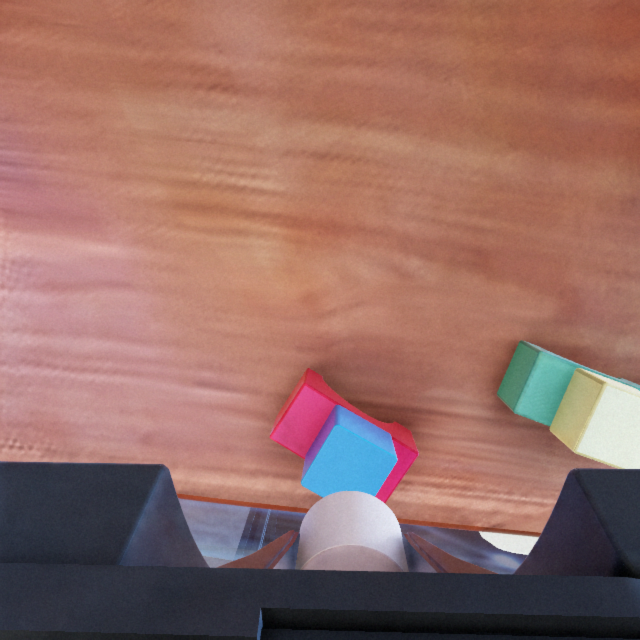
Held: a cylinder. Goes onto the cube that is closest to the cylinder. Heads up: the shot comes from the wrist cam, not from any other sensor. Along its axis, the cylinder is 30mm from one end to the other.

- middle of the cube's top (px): [348, 471]
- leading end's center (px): [350, 538]
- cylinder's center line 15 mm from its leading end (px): [351, 568]
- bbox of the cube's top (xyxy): [298, 422, 399, 519]
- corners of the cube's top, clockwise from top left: [335, 422], [399, 458], [361, 519], [298, 484]
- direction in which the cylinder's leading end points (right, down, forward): [0.04, -0.13, 0.99]
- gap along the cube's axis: 69.7 mm
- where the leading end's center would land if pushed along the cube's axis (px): [347, 449]

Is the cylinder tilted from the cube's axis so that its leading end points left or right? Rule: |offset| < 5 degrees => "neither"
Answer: neither

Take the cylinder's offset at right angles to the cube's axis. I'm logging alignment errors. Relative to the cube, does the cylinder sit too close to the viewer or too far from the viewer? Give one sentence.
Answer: It sits too close to the viewer.

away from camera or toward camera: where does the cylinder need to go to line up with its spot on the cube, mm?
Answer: away from camera, 9.1 mm
